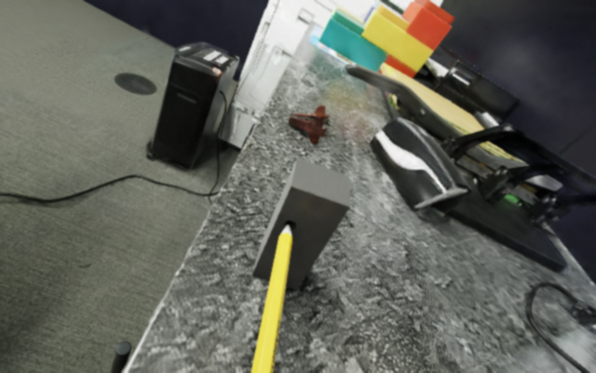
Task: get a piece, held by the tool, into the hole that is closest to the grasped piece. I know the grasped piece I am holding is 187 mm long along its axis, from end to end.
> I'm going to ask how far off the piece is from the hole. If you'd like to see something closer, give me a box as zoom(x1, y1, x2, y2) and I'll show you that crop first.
zoom(240, 180, 340, 280)
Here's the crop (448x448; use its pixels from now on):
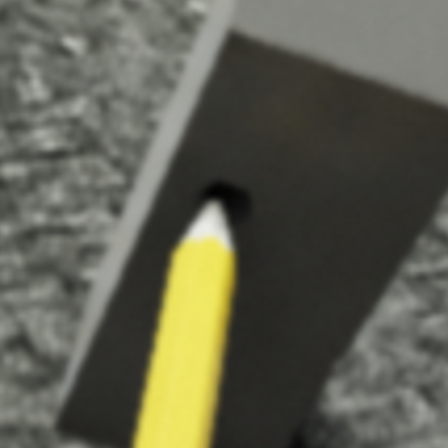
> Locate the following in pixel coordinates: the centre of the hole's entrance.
(223, 205)
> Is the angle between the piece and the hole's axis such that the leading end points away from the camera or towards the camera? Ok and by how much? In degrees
5° away
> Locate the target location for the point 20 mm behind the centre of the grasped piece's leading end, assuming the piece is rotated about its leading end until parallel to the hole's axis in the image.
(191, 324)
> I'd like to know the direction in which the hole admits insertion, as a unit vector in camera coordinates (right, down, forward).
[0.11, -0.59, 0.80]
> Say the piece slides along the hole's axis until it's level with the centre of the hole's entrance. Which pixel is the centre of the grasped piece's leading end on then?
(219, 178)
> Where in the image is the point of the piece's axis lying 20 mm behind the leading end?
(195, 313)
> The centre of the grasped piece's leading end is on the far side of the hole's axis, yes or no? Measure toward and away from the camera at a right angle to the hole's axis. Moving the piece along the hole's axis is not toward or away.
No
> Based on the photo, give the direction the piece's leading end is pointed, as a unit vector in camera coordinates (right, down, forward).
[0.08, -0.52, 0.85]
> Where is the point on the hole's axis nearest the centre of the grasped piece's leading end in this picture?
(219, 231)
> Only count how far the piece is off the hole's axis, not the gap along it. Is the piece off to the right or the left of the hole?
It's off to the left.
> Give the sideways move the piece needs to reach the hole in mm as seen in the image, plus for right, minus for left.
+1.2 mm
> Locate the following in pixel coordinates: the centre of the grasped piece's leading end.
(214, 204)
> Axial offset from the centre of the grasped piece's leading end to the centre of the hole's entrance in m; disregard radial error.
0.0048 m
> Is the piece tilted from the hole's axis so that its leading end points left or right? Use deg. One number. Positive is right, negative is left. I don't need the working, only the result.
-1
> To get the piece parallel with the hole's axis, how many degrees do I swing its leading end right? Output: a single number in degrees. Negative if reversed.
1
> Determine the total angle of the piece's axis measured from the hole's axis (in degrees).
5
